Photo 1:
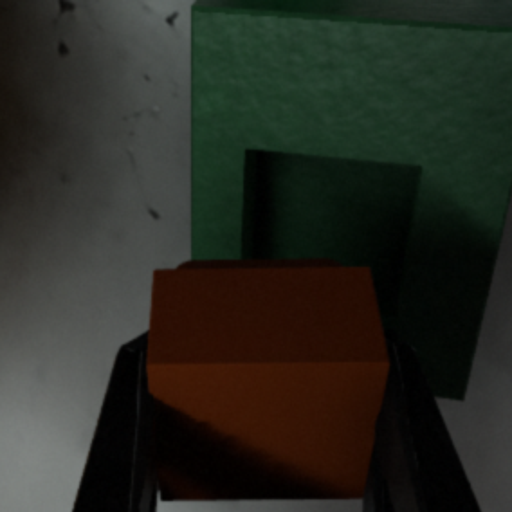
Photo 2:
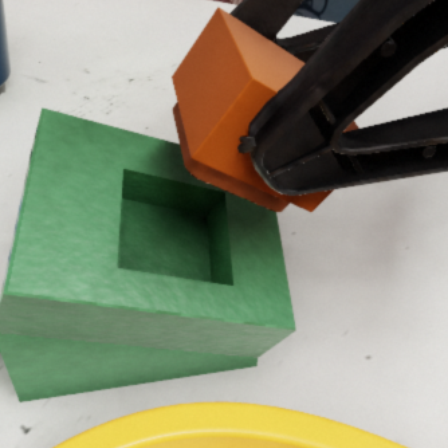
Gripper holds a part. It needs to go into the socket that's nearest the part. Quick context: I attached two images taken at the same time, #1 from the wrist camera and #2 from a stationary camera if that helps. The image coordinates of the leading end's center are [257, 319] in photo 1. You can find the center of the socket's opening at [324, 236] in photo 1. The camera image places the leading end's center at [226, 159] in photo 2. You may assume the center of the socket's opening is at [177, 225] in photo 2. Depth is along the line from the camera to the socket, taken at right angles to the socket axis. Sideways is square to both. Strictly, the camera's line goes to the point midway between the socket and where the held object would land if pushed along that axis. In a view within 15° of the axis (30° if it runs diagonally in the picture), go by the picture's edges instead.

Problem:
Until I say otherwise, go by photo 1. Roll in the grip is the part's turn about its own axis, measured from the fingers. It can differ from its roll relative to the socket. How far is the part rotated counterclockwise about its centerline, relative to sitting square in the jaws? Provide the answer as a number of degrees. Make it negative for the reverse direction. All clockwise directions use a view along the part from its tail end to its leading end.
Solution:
0
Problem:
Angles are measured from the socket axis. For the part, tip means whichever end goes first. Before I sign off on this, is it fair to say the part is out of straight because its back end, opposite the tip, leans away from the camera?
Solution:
Yes
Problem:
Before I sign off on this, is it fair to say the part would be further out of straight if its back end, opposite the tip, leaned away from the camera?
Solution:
Yes
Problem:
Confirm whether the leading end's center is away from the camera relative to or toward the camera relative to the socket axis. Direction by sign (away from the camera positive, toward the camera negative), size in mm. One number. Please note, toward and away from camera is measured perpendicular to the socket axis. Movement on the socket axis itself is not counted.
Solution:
-1.8
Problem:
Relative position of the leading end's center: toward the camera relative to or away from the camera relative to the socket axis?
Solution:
toward
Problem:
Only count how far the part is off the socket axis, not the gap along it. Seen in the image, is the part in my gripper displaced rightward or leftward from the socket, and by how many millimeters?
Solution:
Leftward, 7.3 mm
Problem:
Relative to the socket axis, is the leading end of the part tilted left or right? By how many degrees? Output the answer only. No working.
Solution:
left, 15°
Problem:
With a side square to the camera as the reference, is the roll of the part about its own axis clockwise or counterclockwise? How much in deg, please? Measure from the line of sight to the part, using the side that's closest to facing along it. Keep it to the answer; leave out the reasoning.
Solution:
clockwise, 4°
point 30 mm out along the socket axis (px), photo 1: [304, 314]
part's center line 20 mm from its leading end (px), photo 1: [263, 415]
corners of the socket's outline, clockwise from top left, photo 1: [244, 148], [422, 165], [397, 318], [239, 297]
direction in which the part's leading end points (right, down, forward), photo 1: [0.00, -0.71, 0.71]
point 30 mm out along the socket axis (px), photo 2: [220, 162]
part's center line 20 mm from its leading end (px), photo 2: [280, 91]
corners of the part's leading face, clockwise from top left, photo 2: [169, 104], [256, 147], [285, 217], [185, 175]
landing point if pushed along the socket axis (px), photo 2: [167, 244]
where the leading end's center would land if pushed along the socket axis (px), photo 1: [291, 218]
